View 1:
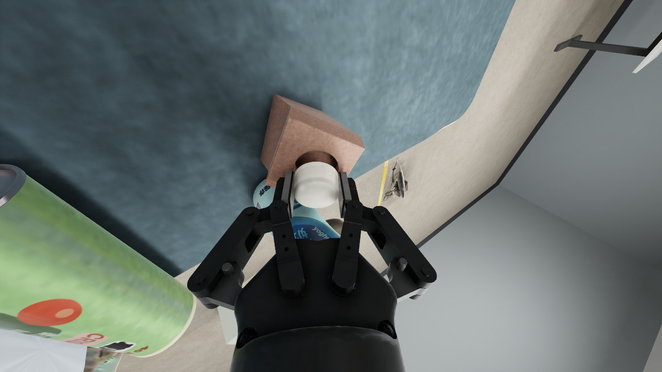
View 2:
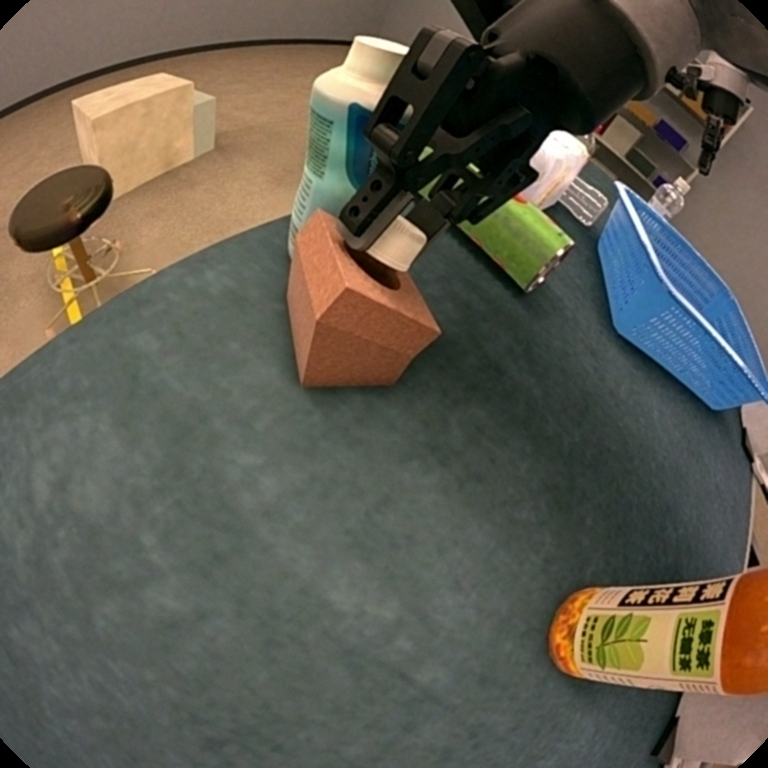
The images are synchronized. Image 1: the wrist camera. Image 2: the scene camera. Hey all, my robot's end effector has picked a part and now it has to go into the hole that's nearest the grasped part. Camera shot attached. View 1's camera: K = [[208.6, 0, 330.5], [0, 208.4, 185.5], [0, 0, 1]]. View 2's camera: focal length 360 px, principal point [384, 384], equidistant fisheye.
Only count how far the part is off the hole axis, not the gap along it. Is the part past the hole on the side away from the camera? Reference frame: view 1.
Yes
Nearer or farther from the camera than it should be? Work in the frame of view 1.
farther
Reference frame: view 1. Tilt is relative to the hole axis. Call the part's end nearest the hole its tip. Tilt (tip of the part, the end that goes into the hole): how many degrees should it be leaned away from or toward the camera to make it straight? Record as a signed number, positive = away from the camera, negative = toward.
10°
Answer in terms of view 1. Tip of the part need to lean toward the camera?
No
